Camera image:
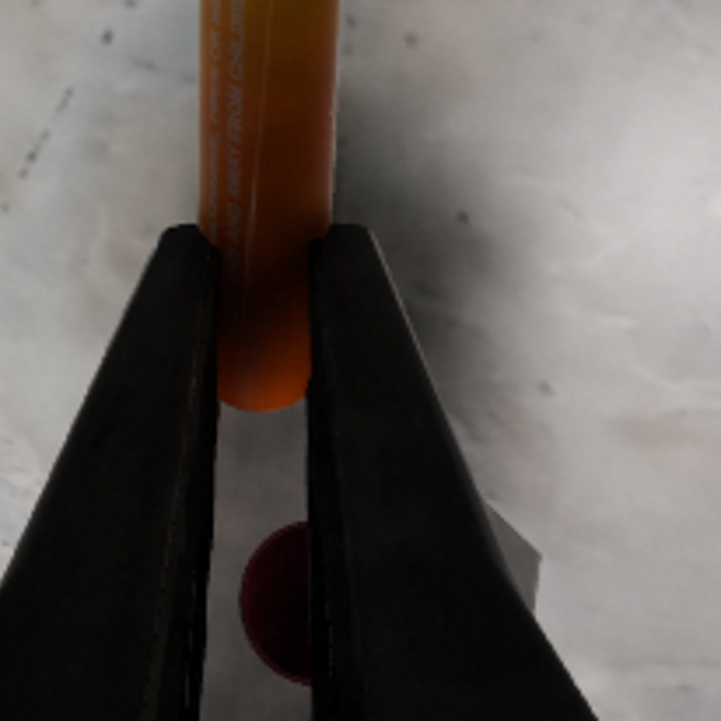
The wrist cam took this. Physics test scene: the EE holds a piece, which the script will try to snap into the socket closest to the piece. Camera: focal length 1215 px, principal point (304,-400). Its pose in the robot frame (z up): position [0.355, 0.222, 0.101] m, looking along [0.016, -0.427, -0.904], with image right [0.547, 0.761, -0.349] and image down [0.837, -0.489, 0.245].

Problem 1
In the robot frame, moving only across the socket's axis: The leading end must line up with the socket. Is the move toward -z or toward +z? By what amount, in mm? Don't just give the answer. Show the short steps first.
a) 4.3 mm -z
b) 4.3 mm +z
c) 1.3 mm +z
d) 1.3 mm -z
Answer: Move to the right ≈ 5.3 mm, along [0.58, 0.75, -0.32]
Move further from the camera ≈ -3.2 mm, along [-0.20, -0.25, -0.95]
z: 5.3 × -0.32 + -3.2 × -0.95 = 1.3 mm
So: c
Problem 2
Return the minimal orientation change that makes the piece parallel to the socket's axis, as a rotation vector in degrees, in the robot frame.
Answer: [0, 0, 0]
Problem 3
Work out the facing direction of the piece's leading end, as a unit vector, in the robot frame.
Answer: [0.79, -0.61, 0.01]
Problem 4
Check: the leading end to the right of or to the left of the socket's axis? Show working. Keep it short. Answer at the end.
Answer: Leading end at (260,369), socket at (317,598)
Gap along the axis ≈ 19.7 mm
Pushed straight in, it lands at (254,554)
Its miss has a component of 64.8 px to the left
Scale that way ≈ 12.11 px/mm
Offset = 64.8 / 12.11 = 5.4 mm
So: left
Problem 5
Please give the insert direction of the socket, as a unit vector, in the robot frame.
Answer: [0.79, -0.61, 0.00]
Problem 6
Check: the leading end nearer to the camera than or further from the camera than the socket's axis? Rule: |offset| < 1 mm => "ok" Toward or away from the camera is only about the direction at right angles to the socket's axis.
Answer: further
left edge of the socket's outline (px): (245,594)
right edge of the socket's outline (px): (389,602)
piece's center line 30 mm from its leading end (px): (268,42)
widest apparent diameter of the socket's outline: 155 px
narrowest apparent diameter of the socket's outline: 143 px
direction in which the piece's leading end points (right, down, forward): [-0.03, 0.96, 0.27]
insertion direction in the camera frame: [-0.04, 0.96, 0.27]
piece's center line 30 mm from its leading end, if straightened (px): (270,44)
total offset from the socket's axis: 6.2 mm
